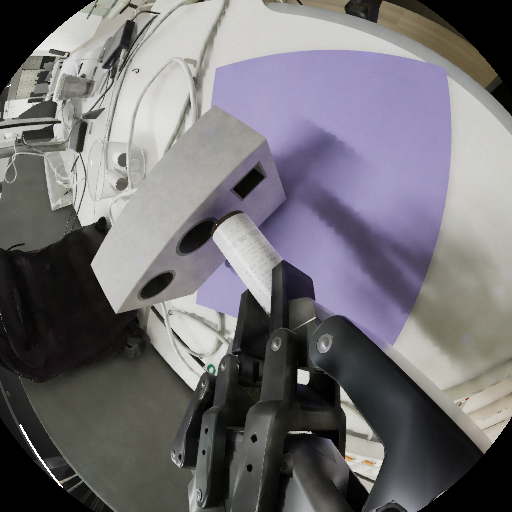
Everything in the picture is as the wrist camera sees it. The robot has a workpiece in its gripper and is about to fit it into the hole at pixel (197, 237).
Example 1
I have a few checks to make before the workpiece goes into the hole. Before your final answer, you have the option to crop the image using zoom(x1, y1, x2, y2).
zoom(140, 150, 320, 330)
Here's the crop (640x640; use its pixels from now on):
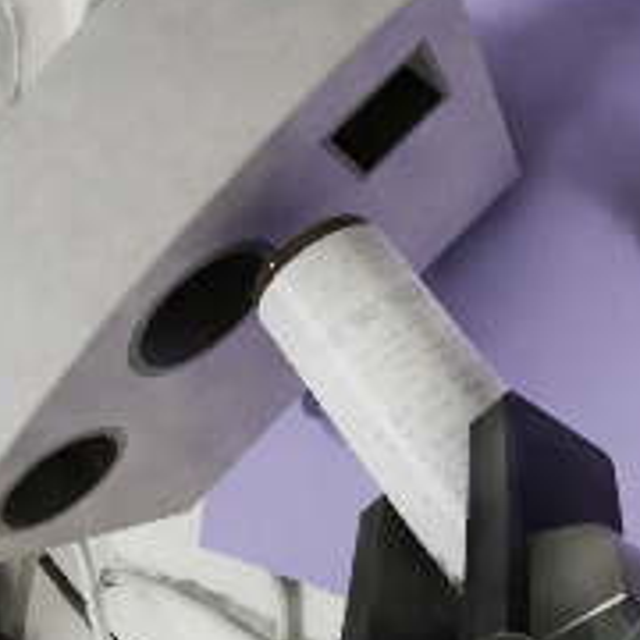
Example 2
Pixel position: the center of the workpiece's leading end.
(308, 259)
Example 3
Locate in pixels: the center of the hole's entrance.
(205, 311)
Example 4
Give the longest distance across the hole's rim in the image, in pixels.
162 px
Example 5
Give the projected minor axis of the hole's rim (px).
68 px
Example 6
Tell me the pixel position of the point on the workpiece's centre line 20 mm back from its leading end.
(380, 354)
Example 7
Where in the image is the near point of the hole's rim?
(176, 287)
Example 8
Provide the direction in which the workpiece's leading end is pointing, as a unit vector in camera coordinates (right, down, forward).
[-0.59, -0.77, 0.22]
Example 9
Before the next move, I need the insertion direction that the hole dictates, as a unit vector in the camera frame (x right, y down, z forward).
[-0.67, -0.72, 0.18]
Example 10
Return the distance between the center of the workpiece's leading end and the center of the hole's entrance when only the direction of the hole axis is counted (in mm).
8.8 mm
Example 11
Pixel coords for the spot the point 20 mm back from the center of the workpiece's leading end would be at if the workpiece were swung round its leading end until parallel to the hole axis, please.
(390, 346)
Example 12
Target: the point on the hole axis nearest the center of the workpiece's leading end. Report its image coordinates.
(235, 346)
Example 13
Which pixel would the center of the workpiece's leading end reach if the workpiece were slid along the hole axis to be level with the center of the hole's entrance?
(275, 225)
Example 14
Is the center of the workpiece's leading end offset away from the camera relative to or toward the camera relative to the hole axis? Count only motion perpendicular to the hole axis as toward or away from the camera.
toward
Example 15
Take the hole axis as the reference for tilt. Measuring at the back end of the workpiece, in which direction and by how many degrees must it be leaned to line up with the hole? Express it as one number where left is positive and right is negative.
-6°
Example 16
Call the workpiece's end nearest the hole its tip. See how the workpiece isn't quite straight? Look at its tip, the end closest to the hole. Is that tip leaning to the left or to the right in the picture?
Right
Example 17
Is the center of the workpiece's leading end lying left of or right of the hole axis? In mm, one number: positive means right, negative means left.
18.7
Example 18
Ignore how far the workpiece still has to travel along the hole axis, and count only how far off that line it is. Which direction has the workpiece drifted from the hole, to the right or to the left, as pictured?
It has drifted to the right.
